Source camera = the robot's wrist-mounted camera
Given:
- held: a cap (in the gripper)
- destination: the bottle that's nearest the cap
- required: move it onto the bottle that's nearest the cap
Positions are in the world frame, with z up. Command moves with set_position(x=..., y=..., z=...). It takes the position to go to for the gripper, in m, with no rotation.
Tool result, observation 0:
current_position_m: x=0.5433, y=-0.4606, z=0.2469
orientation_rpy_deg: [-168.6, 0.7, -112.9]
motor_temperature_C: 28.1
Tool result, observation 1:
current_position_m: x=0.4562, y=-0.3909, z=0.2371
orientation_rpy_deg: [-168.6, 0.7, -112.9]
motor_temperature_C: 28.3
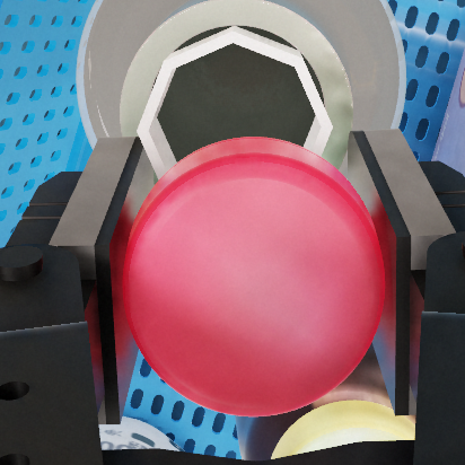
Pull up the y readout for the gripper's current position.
-0.3909 m

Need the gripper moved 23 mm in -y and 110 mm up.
set_position(x=0.4562, y=-0.4139, z=0.3471)

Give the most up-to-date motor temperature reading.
28.3 C

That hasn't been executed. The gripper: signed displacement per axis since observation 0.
x=-0.0871, y=0.0697, z=-0.0098
